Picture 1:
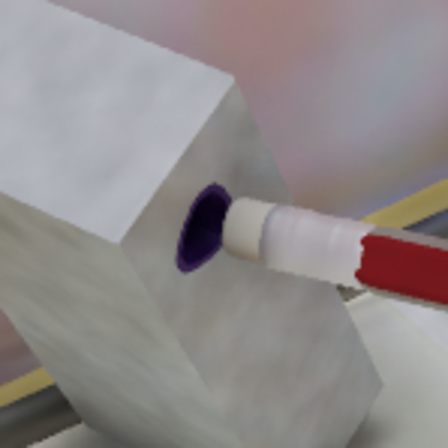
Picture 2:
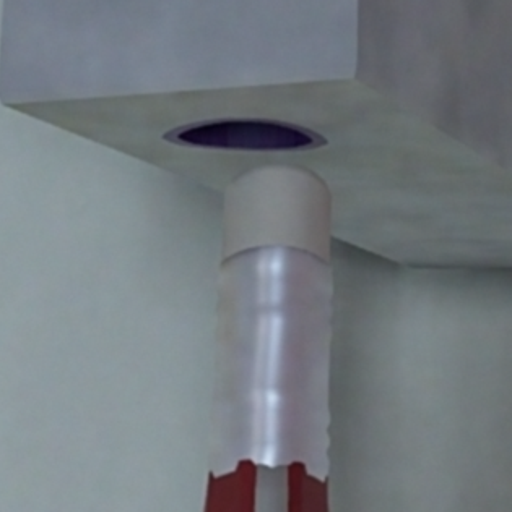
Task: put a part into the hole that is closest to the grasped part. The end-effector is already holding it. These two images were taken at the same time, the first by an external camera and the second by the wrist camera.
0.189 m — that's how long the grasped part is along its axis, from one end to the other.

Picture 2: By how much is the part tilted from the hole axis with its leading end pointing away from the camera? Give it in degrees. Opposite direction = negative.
12
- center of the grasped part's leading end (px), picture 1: (236,226)
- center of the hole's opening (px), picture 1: (205,228)
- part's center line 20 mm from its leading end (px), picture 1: (383,260)
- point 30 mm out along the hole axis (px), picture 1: (433,327)
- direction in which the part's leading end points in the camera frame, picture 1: [-0.83, -0.13, 0.54]
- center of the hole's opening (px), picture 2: (245,136)
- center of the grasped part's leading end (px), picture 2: (279,178)
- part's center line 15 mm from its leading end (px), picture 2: (271,411)
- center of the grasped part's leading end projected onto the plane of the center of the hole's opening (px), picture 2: (280,137)
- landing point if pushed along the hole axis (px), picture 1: (217,218)
